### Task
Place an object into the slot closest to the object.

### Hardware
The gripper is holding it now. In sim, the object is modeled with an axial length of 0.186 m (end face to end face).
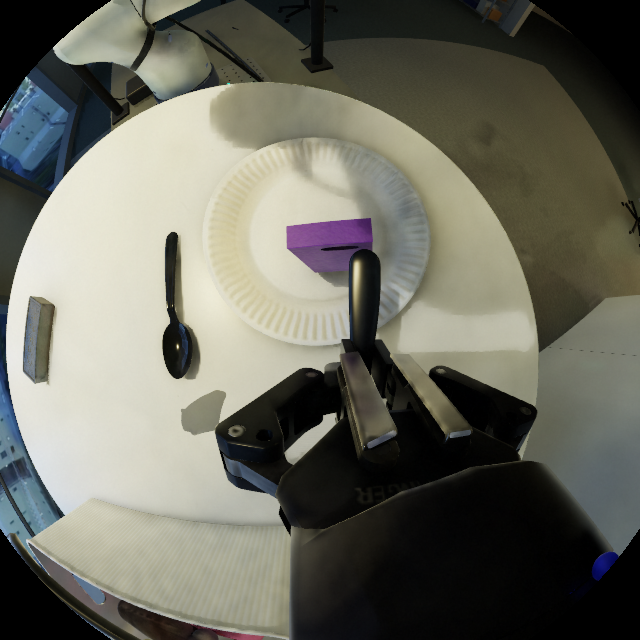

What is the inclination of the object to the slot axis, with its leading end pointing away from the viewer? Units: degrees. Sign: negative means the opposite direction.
-1

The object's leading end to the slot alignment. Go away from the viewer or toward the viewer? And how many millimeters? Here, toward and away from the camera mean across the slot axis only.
Unclear from this view: somewhere between 5 mm toward and 5 mm away. I'd look again from closer, or from another side.

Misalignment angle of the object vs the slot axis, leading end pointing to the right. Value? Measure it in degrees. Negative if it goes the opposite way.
4

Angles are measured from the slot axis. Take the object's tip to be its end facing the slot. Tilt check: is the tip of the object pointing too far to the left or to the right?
right

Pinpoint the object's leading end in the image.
[364, 249]

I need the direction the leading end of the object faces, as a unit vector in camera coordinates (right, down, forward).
[0.03, -1.00, -0.01]

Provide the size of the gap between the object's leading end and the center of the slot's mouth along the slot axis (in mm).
3

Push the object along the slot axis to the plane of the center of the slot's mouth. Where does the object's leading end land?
[364, 245]

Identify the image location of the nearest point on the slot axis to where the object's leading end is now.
[340, 252]
